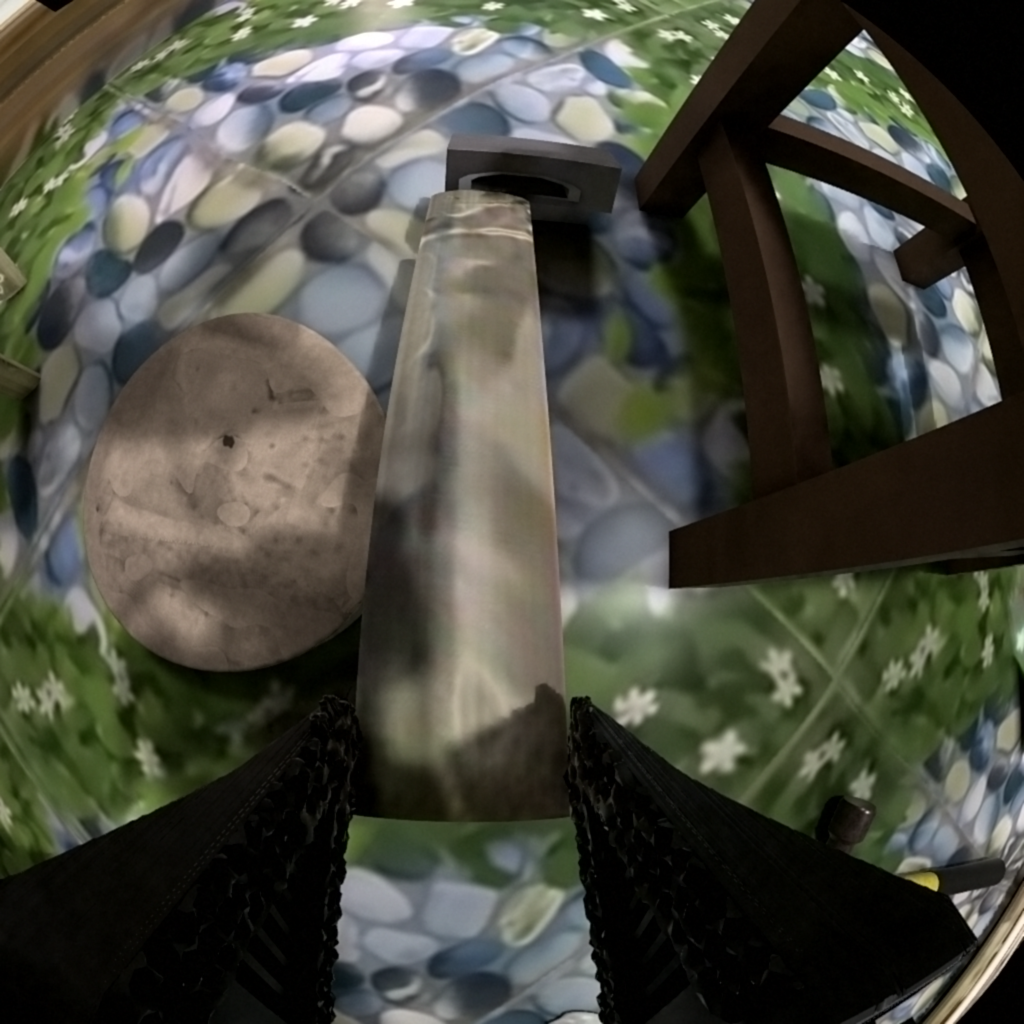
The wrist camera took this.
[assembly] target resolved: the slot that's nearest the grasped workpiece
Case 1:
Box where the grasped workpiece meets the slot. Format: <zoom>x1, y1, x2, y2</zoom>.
<zoom>280, 80, 620, 420</zoom>
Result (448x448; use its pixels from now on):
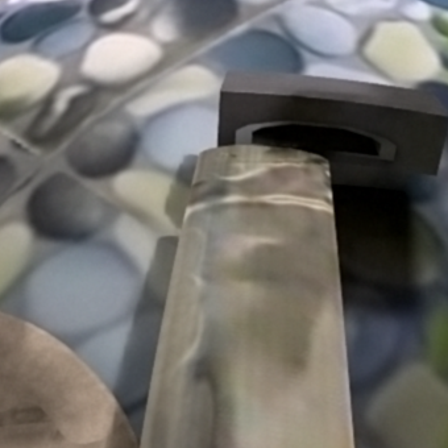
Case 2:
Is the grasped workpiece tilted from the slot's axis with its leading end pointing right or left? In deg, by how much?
0°
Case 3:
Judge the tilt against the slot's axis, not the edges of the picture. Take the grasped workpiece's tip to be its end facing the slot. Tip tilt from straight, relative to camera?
6° toward the camera.
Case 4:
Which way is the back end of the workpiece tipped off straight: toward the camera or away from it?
The back end is tipped away from the camera.
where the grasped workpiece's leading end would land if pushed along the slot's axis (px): (264, 152)
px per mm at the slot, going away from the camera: 2.5
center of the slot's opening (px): (316, 137)
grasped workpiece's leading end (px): (264, 156)
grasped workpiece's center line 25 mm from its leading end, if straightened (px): (262, 180)
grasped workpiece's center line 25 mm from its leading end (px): (261, 186)
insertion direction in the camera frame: [-0.03, -0.82, 0.57]
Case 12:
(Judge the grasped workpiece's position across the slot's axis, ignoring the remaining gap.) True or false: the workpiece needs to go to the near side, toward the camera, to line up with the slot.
True
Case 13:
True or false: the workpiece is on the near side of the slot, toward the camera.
False
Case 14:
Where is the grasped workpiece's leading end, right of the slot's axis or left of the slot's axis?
left
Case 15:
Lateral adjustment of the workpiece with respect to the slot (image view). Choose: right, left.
Right
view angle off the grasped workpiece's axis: 25°
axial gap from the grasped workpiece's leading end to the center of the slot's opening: 4.9 mm
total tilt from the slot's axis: 6°
